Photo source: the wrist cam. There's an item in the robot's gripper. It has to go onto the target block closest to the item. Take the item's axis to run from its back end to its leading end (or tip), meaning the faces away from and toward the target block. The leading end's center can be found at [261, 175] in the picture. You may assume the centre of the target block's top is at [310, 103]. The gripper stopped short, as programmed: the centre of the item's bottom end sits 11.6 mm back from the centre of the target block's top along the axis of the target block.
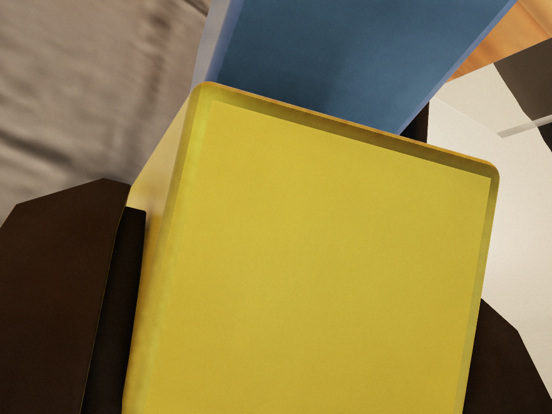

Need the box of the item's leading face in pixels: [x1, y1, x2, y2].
[131, 70, 510, 221]
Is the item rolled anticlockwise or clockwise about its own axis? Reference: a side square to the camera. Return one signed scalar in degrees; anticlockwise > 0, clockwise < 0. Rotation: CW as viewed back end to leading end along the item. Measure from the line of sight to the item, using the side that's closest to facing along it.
-14
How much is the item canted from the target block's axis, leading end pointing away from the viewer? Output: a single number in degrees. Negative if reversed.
-17
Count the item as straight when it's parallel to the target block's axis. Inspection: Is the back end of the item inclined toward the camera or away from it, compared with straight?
The back end is inclined 17° away from the camera.
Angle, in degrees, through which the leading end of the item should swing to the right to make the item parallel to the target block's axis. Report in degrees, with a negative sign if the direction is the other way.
-5
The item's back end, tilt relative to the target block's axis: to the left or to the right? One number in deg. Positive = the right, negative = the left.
-5
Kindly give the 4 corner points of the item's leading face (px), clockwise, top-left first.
[197, 70], [510, 161], [290, 221], [131, 182]
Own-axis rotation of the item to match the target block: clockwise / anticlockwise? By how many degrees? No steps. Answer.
Anticlockwise, 3°
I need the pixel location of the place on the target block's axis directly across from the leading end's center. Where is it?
[302, 180]
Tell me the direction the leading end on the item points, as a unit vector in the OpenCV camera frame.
[0.21, -0.97, 0.11]
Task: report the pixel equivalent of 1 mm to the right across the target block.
7.7
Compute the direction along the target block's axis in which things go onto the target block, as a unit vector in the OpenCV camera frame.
[0.13, -0.91, 0.40]
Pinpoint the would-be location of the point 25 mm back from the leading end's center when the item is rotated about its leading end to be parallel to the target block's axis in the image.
[235, 373]
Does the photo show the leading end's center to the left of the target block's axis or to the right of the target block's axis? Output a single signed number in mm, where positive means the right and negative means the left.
-5.1
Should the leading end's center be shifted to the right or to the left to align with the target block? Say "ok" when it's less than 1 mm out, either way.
Right
